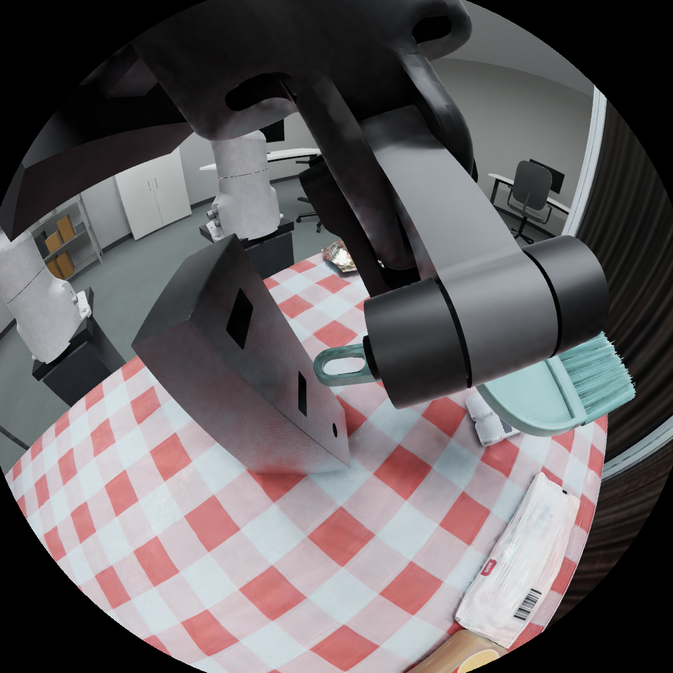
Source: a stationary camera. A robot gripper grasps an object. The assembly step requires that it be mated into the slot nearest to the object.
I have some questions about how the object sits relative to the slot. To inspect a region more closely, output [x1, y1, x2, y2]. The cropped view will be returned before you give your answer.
[260, 280, 420, 440]
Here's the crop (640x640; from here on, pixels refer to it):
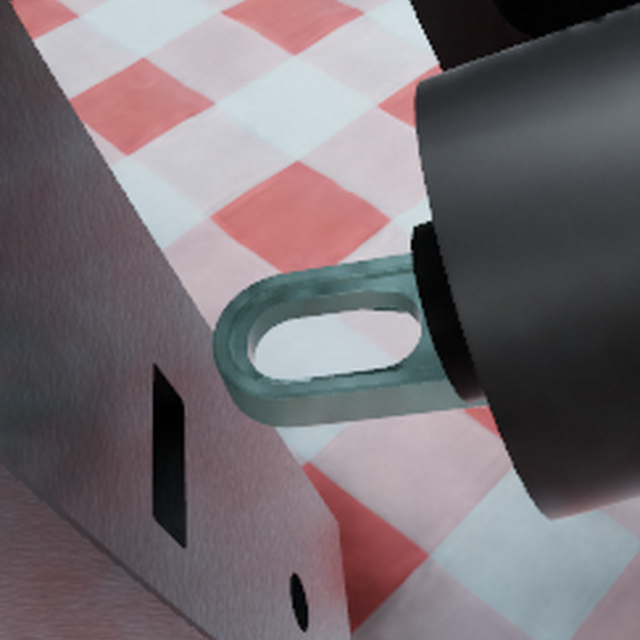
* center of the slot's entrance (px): (169, 455)
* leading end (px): (218, 357)
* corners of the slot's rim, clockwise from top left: (153, 360), (184, 402), (187, 551), (151, 517)
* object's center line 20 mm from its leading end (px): (370, 338)
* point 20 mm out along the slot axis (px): (312, 424)
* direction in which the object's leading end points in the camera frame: [-0.98, 0.14, 0.12]
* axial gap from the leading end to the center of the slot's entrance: 10.3 mm
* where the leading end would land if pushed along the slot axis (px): (145, 374)
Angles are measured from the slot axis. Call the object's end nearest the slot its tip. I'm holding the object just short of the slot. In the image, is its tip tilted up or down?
Up
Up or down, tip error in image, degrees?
Up 6°
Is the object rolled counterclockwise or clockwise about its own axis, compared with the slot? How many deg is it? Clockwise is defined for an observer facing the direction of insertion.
0°
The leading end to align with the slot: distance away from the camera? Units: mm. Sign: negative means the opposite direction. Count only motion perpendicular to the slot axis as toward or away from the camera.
+2.0
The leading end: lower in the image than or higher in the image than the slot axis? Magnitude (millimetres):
higher, 11.2 mm
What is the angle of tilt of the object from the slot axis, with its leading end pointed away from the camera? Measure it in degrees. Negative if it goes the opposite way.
-3
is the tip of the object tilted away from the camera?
no
